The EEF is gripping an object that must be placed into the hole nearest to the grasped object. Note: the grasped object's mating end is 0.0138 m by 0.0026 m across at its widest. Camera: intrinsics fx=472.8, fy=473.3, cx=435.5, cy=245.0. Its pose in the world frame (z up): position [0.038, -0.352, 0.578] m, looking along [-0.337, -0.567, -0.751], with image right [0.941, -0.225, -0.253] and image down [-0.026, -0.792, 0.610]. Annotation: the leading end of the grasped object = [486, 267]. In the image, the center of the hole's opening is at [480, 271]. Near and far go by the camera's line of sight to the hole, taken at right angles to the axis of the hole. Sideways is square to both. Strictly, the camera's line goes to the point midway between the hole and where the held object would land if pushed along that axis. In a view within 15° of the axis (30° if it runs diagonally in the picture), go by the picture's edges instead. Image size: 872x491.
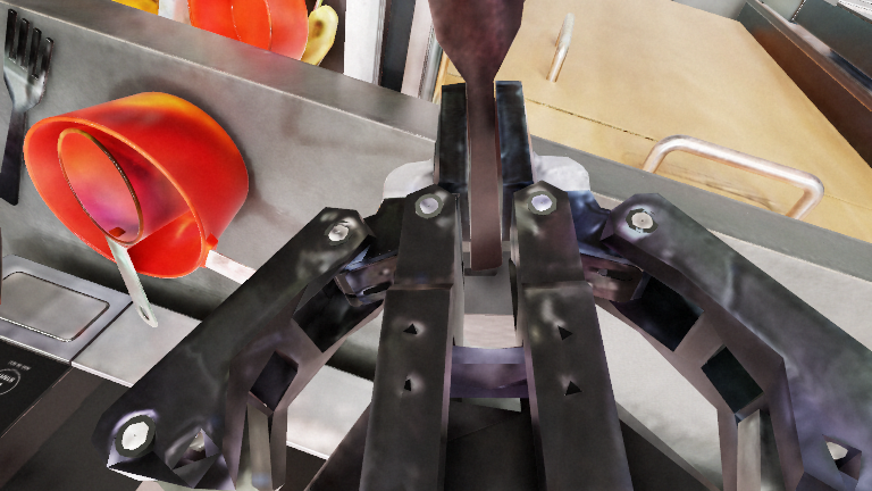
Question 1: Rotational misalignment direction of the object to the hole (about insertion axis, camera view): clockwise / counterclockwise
counterclockwise
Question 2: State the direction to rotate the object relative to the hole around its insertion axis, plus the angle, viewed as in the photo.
clockwise, 16°
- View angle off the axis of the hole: 30°
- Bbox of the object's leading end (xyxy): [471, 262, 501, 272]
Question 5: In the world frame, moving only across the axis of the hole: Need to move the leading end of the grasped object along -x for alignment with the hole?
Yes
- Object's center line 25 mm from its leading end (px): [485, 236]
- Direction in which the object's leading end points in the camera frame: [0.11, 0.53, 0.84]
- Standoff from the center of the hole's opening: 2.6 mm
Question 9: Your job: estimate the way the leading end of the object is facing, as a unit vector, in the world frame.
[-0.19, -0.92, -0.34]
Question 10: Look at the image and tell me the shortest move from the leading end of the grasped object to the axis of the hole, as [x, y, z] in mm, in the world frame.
[-3.4, -0.2, 0.6]
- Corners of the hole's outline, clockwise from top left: [464, 267], [497, 267], [496, 276], [463, 275]
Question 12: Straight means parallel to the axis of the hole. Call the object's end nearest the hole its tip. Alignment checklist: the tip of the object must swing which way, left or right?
right
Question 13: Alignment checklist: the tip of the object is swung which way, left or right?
left
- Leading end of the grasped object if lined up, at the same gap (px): [478, 269]
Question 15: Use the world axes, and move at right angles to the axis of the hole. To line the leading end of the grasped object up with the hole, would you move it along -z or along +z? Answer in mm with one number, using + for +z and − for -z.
0.6
